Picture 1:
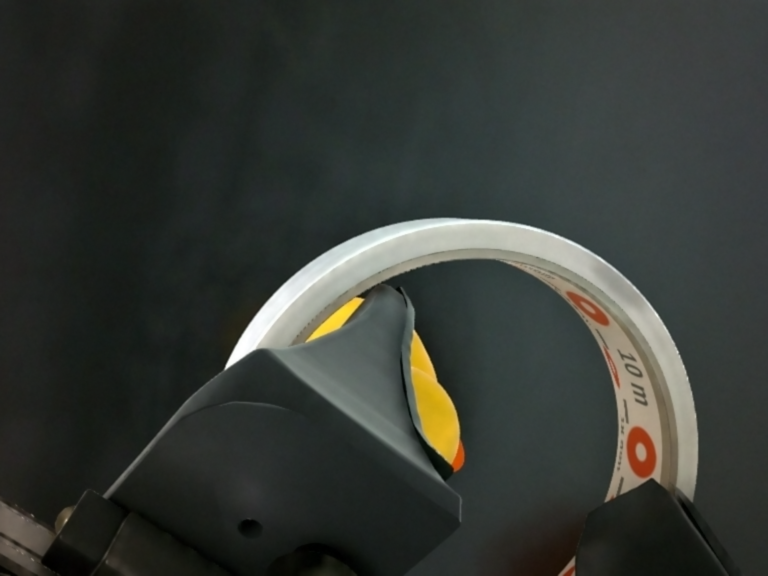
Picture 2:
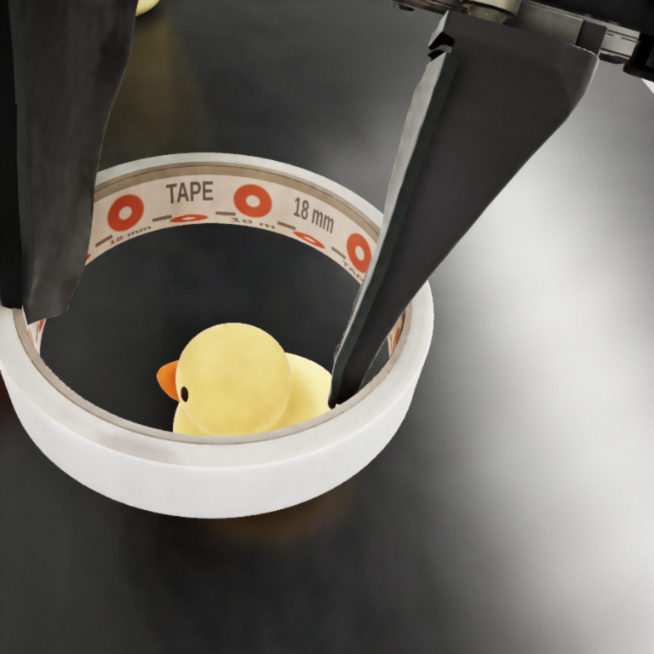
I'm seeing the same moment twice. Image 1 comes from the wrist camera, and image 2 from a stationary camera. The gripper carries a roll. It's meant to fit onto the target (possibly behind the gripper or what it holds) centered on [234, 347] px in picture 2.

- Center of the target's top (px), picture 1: (414, 442)
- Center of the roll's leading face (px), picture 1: (441, 449)
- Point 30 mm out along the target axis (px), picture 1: (471, 489)
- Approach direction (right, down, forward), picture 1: [-0.27, -0.06, 0.96]
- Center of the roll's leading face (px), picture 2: (220, 335)
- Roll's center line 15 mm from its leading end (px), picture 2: (220, 287)
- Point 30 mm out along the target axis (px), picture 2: (235, 256)
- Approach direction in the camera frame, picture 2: [-0.11, 0.62, 0.77]
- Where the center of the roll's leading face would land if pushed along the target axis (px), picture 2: (220, 351)
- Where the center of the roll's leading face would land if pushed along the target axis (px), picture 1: (431, 441)

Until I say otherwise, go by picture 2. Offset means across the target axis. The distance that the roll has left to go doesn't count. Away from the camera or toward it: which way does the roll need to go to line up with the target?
away

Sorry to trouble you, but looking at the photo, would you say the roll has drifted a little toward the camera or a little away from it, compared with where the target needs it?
toward

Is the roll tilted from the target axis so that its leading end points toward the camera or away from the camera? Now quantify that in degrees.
Toward, 4 degrees

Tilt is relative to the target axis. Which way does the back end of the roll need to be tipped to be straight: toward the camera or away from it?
The back end needs to be tipped toward the camera.

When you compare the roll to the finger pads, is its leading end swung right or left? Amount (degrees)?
Right, 4 degrees

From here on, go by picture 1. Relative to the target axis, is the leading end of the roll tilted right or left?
Right

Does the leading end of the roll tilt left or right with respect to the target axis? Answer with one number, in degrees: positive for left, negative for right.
-2
